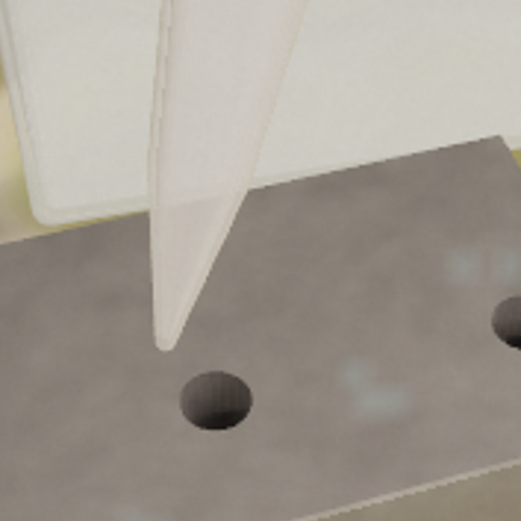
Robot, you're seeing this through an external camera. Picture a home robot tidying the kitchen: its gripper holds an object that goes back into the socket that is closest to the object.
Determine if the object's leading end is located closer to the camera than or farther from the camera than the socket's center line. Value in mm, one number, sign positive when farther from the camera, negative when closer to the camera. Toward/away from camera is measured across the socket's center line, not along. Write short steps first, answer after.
Leading end at (165, 341), socket at (215, 400)
Gap along the axis ≈ 0.3 mm
Pushed straight in, it lands at (165, 343)
Its miss has a component of 59.2 px farther from the camera
Scale that way ≈ 8.06 px/mm
Offset = 59.2 / 8.06 = 7.3 mm
Final answer: 7.3

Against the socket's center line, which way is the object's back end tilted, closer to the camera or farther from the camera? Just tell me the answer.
closer

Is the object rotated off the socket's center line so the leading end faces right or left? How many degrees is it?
6° left

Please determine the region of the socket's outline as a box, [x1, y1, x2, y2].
[179, 371, 252, 430]

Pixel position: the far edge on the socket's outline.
(214, 371)

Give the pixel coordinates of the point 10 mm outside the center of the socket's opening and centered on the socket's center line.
(214, 337)

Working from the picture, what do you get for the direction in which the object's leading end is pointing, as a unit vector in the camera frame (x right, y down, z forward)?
[-0.18, 0.39, 0.90]
